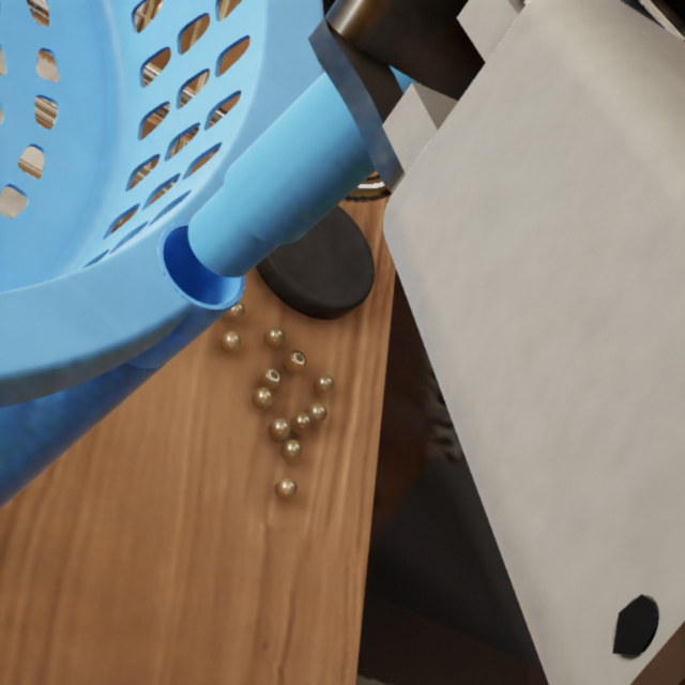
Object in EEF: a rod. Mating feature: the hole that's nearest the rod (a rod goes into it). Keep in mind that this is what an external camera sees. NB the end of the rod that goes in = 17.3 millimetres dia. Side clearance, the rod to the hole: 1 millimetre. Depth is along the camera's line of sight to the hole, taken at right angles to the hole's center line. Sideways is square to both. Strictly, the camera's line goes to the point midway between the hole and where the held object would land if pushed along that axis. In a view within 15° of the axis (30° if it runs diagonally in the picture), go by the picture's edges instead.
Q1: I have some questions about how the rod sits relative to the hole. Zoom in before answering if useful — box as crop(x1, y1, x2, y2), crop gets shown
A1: crop(120, 50, 430, 360)
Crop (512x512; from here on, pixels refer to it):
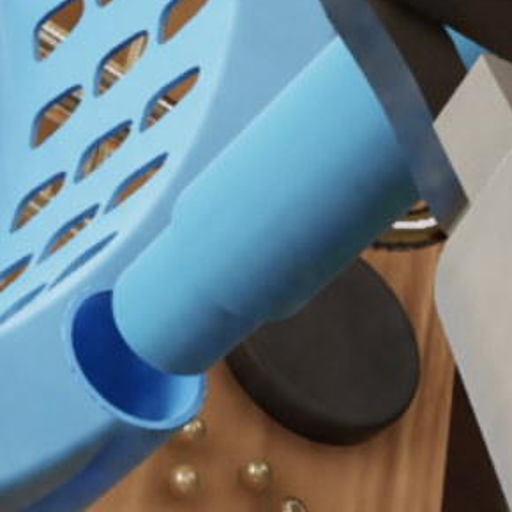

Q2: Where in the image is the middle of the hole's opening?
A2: (136, 355)

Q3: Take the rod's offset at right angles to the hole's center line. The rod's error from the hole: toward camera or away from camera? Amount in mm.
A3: Away from camera, 2 mm.

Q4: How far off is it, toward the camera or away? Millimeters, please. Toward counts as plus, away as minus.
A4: -2 mm

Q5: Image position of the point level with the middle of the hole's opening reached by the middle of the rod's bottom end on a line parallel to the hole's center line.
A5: (140, 345)

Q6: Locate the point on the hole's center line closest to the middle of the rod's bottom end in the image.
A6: (161, 331)

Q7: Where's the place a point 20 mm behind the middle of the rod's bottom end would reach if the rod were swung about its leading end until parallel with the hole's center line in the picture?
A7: (247, 244)

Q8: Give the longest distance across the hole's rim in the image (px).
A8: 147 px

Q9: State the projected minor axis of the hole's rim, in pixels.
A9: 103 px

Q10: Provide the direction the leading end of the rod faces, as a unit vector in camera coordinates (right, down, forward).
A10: [-0.57, 0.46, 0.68]

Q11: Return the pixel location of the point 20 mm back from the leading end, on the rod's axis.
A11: (247, 244)

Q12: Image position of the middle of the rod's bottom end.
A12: (165, 322)

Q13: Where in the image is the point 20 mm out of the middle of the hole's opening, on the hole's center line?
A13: (216, 279)

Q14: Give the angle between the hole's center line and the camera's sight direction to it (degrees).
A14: 45 deg

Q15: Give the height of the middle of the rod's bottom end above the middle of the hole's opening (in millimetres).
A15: 6 mm
